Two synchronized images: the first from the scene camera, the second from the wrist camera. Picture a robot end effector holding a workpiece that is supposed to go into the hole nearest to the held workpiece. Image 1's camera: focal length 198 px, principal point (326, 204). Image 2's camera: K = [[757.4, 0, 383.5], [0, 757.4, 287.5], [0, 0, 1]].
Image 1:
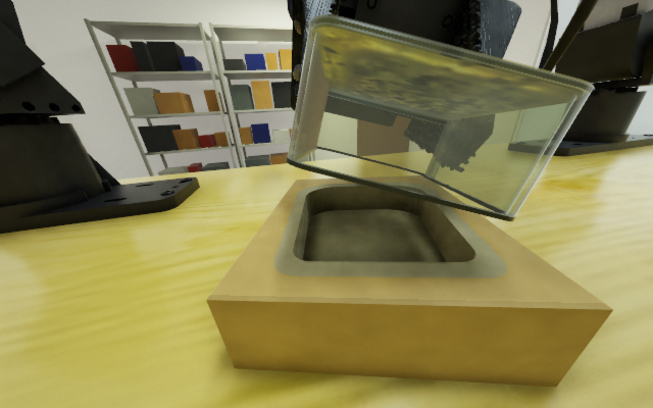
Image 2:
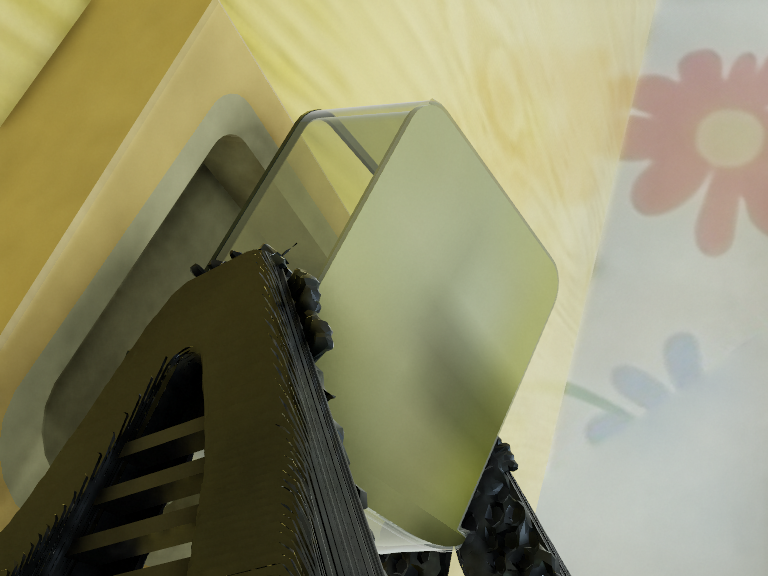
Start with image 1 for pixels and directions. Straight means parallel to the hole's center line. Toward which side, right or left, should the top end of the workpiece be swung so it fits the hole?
left
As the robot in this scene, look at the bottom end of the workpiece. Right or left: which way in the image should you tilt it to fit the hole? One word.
right
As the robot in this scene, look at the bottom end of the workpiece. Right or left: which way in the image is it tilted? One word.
left
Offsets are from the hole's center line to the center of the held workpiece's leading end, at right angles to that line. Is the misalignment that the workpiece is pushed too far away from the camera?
No
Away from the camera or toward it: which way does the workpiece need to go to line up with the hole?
away
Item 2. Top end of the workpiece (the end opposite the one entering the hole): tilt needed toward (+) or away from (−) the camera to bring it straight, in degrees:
8°
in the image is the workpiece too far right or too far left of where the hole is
too far right
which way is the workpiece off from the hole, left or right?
right
